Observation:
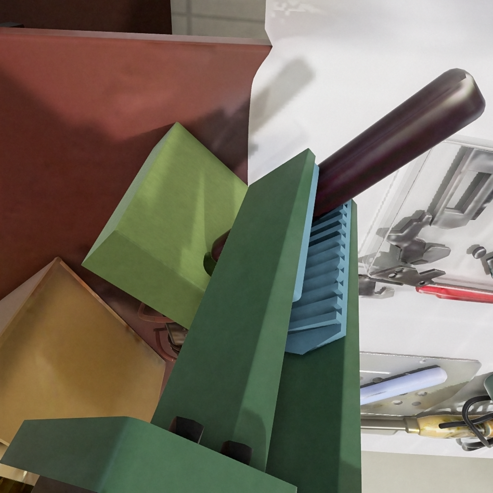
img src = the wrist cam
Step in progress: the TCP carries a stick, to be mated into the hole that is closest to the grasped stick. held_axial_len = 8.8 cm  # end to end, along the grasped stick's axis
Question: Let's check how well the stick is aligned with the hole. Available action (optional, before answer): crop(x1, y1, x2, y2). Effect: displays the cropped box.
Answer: crop(160, 220, 260, 320)
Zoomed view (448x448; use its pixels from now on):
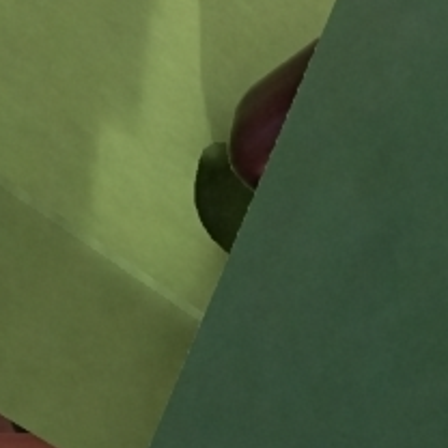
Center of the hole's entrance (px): (264,222)
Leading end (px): (270,177)
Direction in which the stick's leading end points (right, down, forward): [-0.73, 0.49, 0.48]
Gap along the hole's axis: 0.6 mm
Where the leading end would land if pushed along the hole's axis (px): (265,182)
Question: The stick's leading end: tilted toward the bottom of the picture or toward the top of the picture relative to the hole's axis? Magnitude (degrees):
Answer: Up, 2 deg
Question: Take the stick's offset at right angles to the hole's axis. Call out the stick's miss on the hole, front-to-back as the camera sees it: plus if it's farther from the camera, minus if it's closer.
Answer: +3.6 mm
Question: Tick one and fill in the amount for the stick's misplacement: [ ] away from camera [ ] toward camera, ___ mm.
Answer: Away from camera, 3.6 mm
